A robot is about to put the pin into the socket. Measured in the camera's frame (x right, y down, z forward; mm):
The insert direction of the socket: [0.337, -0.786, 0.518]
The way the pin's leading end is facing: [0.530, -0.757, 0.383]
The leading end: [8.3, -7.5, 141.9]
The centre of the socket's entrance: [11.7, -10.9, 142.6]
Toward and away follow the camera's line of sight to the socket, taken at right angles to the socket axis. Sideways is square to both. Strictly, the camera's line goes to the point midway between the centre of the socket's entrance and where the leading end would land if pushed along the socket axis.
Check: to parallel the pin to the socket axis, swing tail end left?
No

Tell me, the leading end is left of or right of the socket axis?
Left

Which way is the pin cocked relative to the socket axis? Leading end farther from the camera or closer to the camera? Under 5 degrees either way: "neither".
Closer
